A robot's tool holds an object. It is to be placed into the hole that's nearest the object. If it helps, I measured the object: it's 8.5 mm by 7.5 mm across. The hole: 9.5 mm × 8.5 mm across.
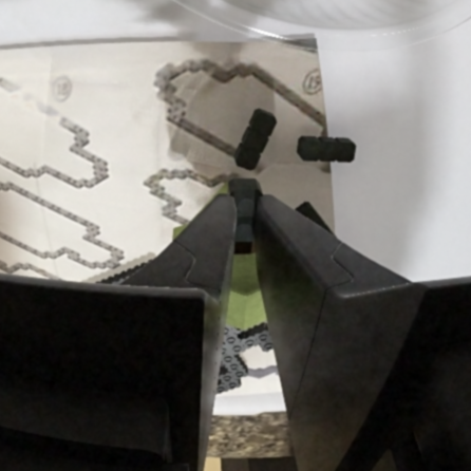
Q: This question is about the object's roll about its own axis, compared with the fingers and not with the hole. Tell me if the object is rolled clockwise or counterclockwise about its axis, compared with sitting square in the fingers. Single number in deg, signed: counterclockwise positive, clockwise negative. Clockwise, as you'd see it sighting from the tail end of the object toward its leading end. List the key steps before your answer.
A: Across its leading end, its midline runs from [226, 235] to [256, 235]
Square in the fingers, that would run from [226, 235] to [256, 236]
So it's rolled about 2° counterclockwise
Final answer: +2

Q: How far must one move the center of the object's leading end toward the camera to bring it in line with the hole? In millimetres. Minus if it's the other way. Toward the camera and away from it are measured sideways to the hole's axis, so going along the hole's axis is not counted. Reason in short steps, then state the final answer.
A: Leading end at [241, 235], hole at [238, 245]
Gap along the axis ≈ 8.0 mm
Pushed straight in, it lands at [240, 259]
Its miss has a component of 13.8 px toward the camera
Scale that way ≈ 1.87 px/mm
Offset = 13.8 / 1.87 = 7.4 mm
Final answer: -7.4

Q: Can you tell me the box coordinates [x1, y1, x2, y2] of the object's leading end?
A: [225, 228, 258, 243]

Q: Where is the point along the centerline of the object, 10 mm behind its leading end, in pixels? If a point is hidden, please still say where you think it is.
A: [244, 204]

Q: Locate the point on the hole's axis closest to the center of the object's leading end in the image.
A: [239, 222]

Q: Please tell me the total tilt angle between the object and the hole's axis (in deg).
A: 3
